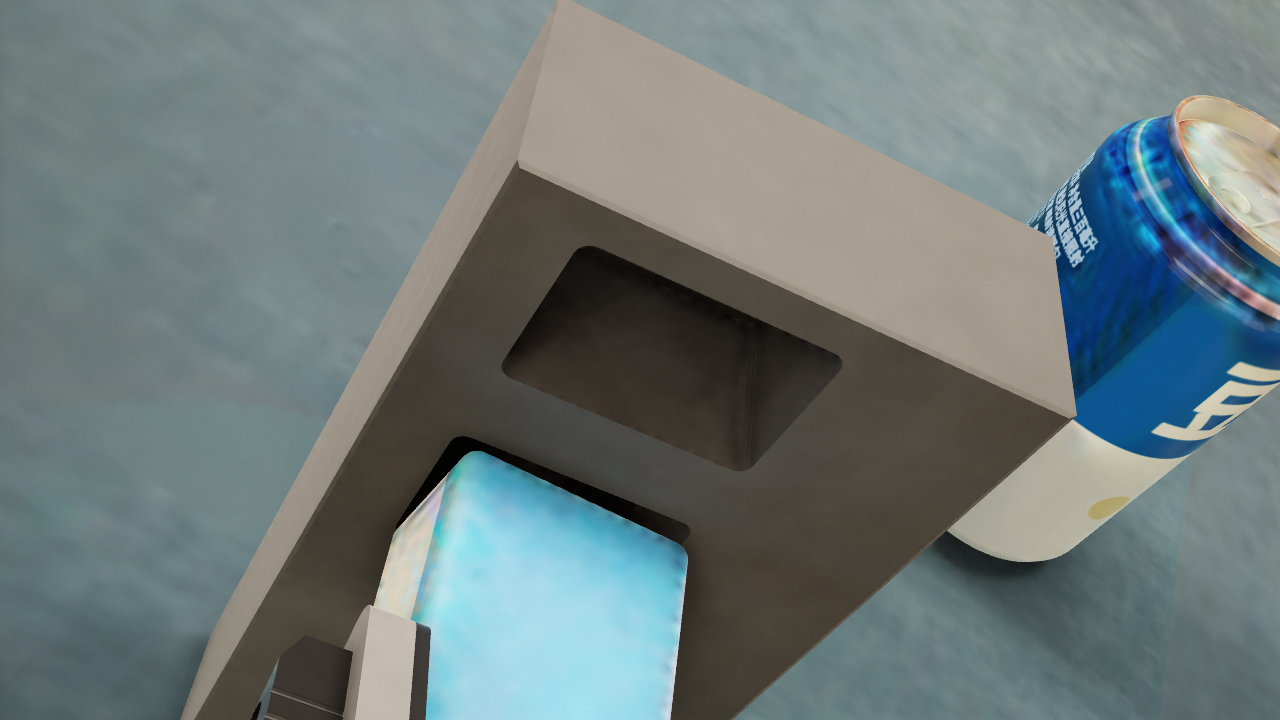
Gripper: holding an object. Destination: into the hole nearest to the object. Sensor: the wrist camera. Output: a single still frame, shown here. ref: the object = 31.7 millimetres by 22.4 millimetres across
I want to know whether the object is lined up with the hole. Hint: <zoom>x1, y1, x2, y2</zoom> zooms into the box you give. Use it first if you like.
<zoom>310, 220, 810, 720</zoom>
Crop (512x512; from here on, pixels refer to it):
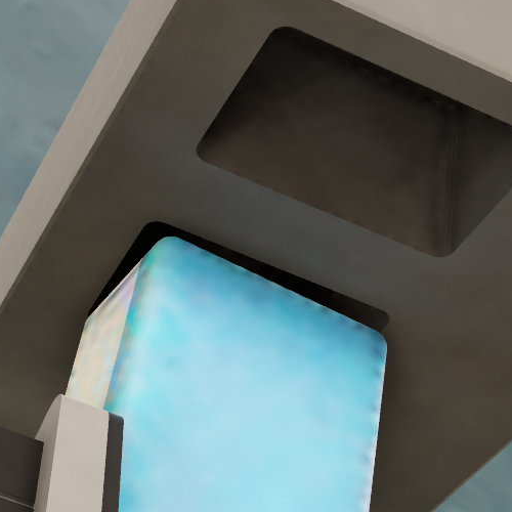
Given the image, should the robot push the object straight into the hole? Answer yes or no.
No. Roll the object 5° anticlockwise, as seen from its rear end. Then guide it straight in.
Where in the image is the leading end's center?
[237, 323]
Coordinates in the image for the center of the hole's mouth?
[236, 317]
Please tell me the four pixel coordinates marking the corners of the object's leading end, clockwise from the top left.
[166, 224], [393, 331], [299, 409], [85, 314]
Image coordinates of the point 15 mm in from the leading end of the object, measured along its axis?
[217, 427]
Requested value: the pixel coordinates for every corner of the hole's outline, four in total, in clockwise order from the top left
[150, 216], [395, 315], [312, 406], [83, 319]
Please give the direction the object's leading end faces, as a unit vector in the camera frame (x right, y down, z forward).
[0.11, -0.73, 0.68]
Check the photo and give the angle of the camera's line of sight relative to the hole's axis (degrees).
53°
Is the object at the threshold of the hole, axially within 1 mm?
Yes
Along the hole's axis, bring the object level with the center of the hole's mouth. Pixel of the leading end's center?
[238, 317]
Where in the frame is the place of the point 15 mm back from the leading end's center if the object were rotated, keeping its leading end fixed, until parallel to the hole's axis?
[218, 425]
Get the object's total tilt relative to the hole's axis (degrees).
2°
